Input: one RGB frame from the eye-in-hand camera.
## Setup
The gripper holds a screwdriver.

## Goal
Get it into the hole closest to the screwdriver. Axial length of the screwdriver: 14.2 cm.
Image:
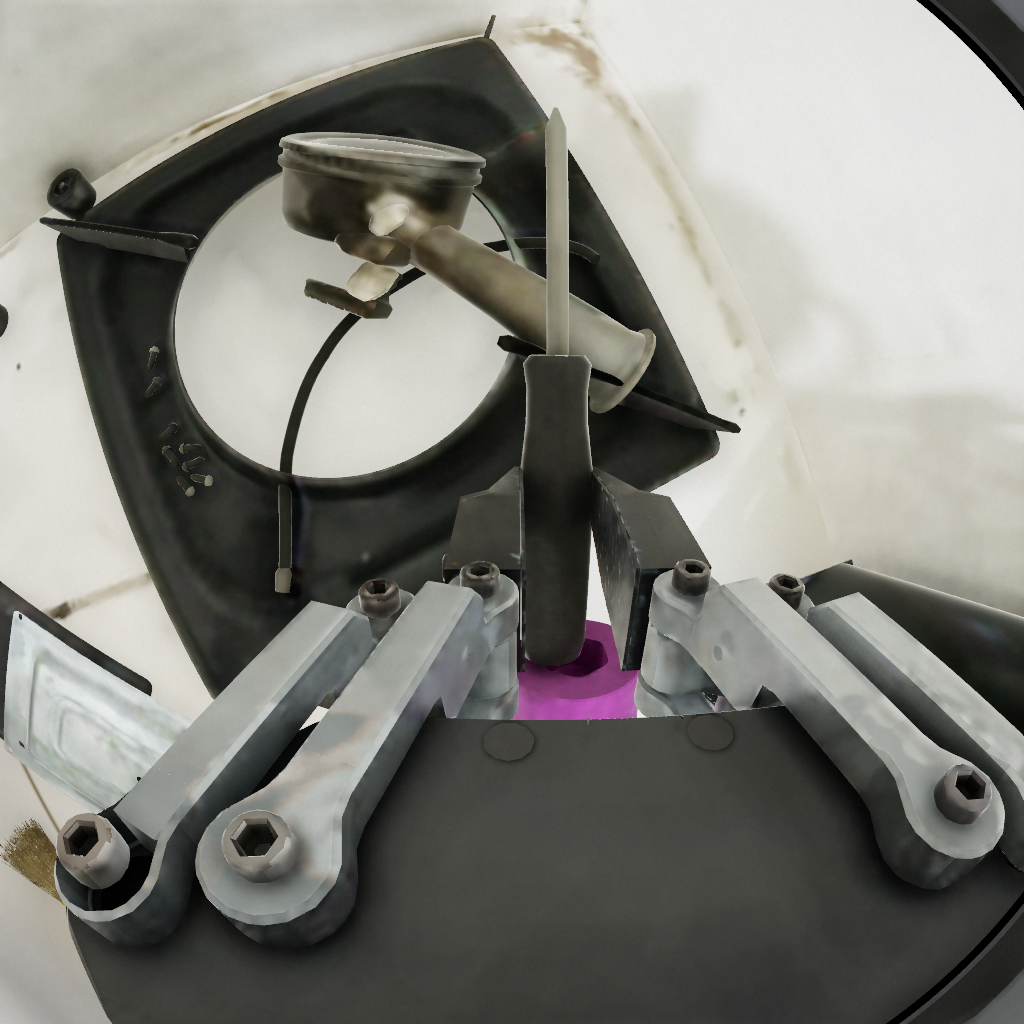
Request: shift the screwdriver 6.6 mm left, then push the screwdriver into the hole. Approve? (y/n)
No. That move goes the wrong way. Swing the screwdriver's tail end 3.1° left and 3.5° towards the camera, pivoting on its leading end. Move the screwdriver 6.6 mm right. Then guide it straight in.
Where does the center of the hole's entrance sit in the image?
[574, 655]
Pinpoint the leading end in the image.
[550, 653]
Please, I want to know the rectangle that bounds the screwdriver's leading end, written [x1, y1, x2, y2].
[521, 638, 580, 670]
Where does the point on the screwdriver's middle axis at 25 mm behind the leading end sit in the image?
[553, 573]
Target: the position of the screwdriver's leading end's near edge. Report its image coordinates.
[550, 670]
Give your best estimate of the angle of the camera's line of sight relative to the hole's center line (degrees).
52.7
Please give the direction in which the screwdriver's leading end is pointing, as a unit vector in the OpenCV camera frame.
[0.00, 0.95, 0.31]
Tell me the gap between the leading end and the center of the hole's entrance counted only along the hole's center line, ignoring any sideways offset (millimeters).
1.2
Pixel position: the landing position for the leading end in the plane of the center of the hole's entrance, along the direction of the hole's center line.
[551, 657]
